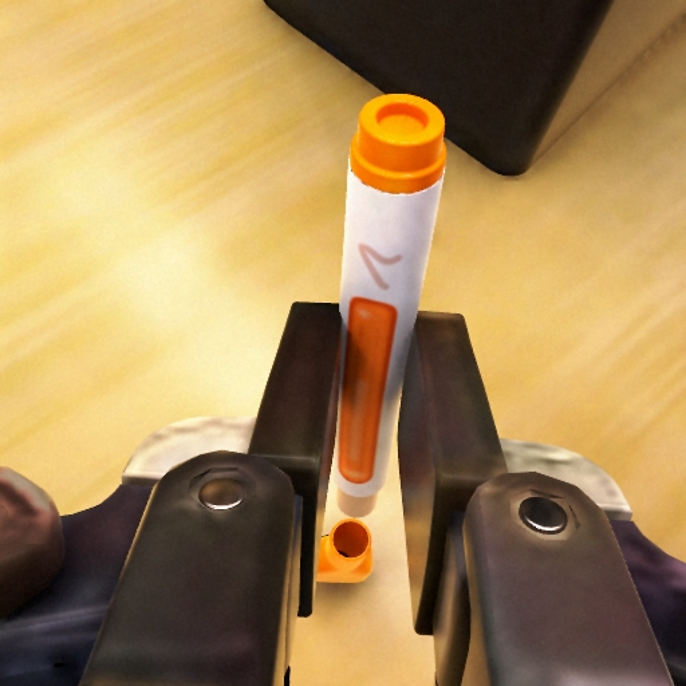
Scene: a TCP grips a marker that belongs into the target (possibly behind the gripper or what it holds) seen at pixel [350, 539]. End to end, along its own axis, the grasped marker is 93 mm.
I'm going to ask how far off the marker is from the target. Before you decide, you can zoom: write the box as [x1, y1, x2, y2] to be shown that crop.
[250, 450, 430, 630]
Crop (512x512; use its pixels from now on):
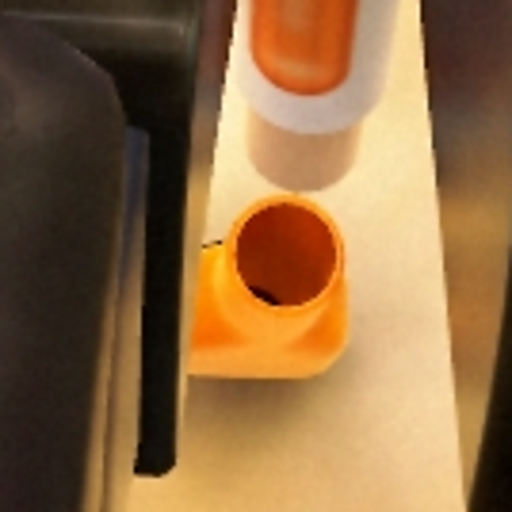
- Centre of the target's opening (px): (285, 254)
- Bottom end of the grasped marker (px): (296, 184)
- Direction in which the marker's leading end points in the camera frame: [-0.04, 0.61, 0.79]

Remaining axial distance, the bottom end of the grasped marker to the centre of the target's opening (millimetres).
Unclear from nearly end-on: roughly 31 to 51 mm. A look from the side would help.
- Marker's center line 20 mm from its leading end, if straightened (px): (330, 118)
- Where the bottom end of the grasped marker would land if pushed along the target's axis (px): (253, 269)

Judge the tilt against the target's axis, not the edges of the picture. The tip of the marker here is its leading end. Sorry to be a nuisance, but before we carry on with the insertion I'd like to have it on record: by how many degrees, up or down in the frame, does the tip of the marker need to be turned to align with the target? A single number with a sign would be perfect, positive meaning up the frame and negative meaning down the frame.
+13°

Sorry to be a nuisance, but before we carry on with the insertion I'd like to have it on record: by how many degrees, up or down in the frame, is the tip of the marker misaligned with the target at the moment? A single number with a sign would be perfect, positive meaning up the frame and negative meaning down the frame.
-13°

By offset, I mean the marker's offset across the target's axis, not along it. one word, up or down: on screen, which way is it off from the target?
down

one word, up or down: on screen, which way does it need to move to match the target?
up

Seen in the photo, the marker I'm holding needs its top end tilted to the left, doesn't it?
No

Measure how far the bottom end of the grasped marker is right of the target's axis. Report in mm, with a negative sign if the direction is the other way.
-2.8
